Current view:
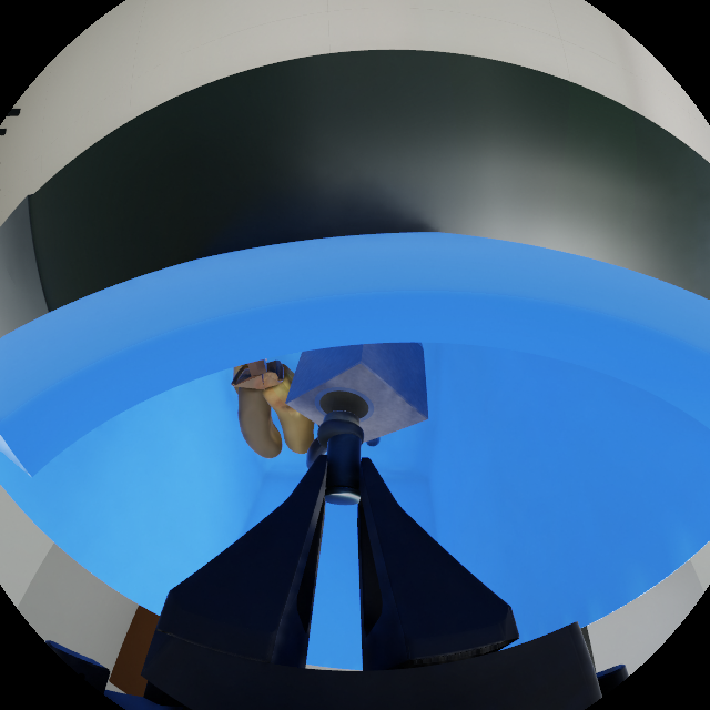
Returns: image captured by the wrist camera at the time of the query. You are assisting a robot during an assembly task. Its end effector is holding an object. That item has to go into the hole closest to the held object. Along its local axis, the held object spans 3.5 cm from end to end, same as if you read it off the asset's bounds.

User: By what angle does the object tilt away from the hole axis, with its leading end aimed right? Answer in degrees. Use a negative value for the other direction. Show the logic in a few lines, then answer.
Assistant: Leading end at (341, 418)
30 mm back along its center line: (337, 487)
If it were straight, that would be at (330, 486)
The difference has a component of 6.7 px right
At about 2.8 px/mm, that's 6.7 / 2.8 = 2.4 mm
Its rear end leans asin(2.4 / 30) = 5° that way, so its leading end points left
=> -5
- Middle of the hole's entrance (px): (344, 406)
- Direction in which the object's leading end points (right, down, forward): [0.03, -0.71, 0.71]
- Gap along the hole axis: 6.2 mm
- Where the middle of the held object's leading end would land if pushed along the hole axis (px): (343, 406)
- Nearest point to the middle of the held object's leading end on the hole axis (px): (342, 418)
